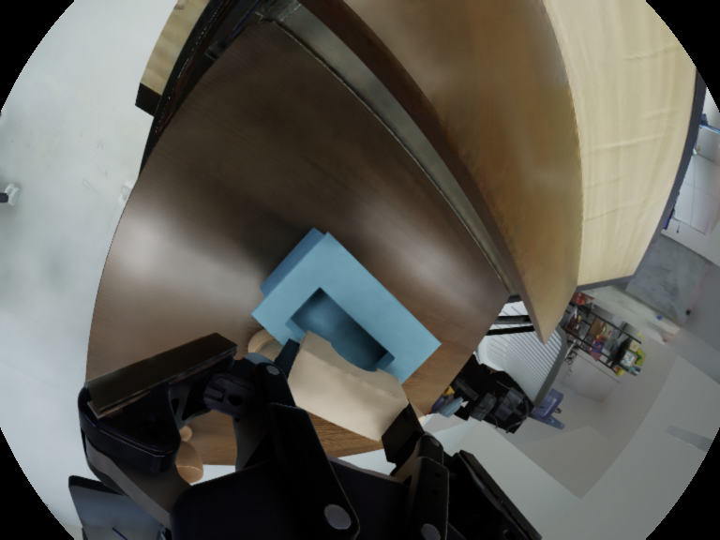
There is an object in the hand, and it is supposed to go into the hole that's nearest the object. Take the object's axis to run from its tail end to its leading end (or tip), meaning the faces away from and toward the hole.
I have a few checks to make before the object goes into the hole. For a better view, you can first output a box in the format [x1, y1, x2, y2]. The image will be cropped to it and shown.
[240, 210, 490, 460]
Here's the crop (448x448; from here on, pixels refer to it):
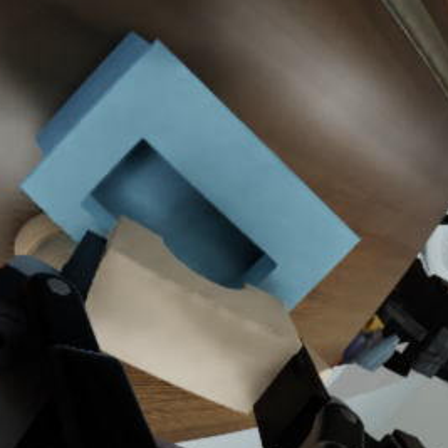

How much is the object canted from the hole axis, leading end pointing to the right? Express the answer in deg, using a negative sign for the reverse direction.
0.0

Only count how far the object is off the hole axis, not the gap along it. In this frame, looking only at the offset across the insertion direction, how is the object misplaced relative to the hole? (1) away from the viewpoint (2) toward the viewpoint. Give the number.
1

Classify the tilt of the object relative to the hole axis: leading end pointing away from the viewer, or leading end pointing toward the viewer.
toward

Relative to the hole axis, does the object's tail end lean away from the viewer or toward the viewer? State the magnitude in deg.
3.6° away

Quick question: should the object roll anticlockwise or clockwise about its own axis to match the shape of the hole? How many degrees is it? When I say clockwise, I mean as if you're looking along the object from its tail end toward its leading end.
13.1° clockwise

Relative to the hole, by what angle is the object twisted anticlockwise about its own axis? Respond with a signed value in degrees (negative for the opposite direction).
13.1
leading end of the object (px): (181, 295)
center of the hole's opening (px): (180, 236)
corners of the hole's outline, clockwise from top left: (142, 136), (278, 265), (215, 325), (78, 203)
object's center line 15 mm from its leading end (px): (182, 317)
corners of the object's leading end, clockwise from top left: (121, 212), (283, 300), (236, 363), (78, 284)
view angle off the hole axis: 16.0°
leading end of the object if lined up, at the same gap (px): (180, 239)
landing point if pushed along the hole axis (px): (181, 291)
